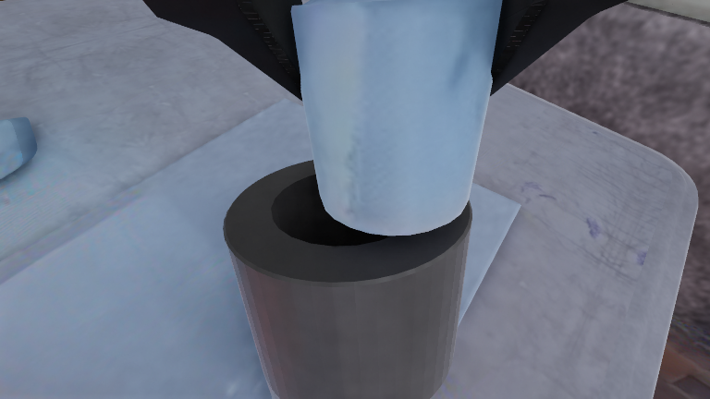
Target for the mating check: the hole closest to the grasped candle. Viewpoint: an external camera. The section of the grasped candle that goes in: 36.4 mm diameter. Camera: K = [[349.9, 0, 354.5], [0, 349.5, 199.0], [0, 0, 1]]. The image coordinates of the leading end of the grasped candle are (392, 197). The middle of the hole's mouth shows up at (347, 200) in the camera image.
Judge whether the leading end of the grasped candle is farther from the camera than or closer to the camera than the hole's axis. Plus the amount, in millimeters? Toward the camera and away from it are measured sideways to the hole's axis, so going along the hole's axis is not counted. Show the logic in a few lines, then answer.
Leading end at (392, 197), hole at (347, 200)
Gap along the axis ≈ 3.7 mm
Pushed straight in, it lands at (392, 211)
Its miss has a component of 12.7 px closer to the camera
Scale that way ≈ 2.05 px/mm
Offset = 12.7 / 2.05 = 6.2 mm
So: Closer, 6.2 mm
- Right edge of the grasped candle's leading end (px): (464, 195)
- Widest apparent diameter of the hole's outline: 153 px
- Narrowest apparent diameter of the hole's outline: 77 px
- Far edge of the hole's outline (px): (349, 168)
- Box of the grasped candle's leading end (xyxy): [322, 168, 466, 239]
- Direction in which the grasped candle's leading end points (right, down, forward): [0.05, 0.87, 0.49]
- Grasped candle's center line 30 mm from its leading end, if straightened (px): (393, 62)
